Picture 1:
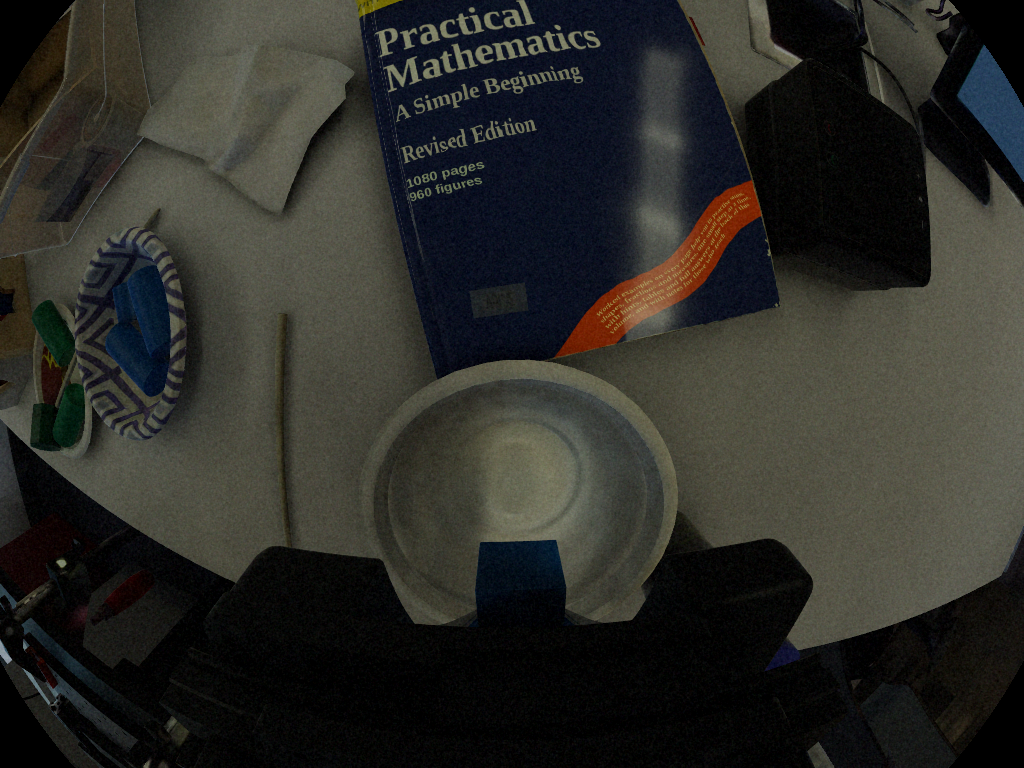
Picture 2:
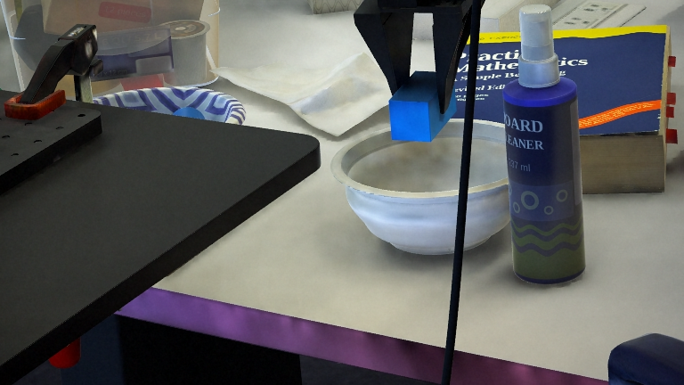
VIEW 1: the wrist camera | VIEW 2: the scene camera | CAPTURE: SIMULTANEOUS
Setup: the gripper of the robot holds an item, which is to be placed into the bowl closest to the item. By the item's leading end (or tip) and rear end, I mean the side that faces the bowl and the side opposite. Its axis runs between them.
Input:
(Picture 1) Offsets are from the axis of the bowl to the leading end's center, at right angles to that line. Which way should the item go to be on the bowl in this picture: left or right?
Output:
right
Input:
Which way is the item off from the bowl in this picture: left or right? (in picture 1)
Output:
left
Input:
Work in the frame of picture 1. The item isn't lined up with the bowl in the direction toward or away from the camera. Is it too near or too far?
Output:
Too far
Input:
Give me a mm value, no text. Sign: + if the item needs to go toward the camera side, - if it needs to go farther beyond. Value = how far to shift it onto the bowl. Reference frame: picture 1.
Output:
18.7
